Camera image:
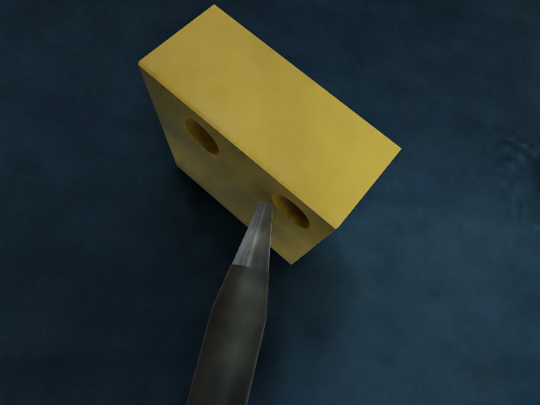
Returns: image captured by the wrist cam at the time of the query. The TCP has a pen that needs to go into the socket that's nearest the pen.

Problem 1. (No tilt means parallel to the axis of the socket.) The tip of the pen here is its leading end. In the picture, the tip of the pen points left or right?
left

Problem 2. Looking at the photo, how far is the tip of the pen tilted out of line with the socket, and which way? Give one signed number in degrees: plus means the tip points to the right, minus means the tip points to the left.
-27°

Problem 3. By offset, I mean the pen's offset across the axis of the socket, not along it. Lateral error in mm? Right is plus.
-5 mm

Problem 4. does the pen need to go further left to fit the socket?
no
